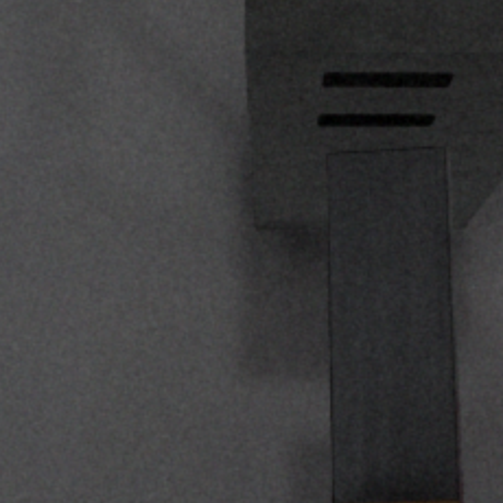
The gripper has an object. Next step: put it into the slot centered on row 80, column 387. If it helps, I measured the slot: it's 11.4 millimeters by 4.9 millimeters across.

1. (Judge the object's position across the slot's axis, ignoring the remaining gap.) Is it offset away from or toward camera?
Toward

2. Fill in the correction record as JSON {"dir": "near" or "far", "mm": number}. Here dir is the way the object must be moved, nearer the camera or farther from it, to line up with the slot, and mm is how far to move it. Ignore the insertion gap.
{"dir": "far", "mm": 6}
